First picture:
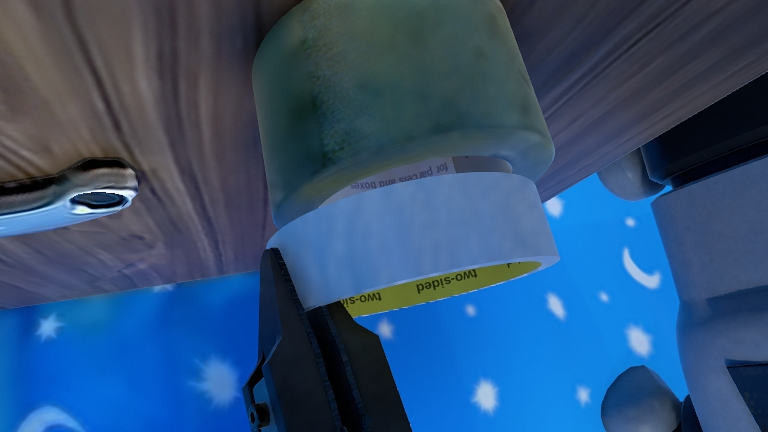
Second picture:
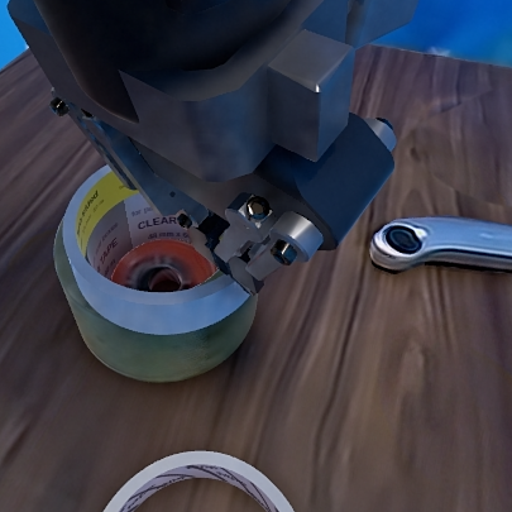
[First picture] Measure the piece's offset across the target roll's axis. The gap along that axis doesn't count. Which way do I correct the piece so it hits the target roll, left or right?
right
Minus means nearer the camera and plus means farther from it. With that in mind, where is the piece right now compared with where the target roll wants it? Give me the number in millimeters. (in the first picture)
-23 mm
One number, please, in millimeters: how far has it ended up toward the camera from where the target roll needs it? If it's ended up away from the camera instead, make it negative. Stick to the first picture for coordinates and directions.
+23 mm
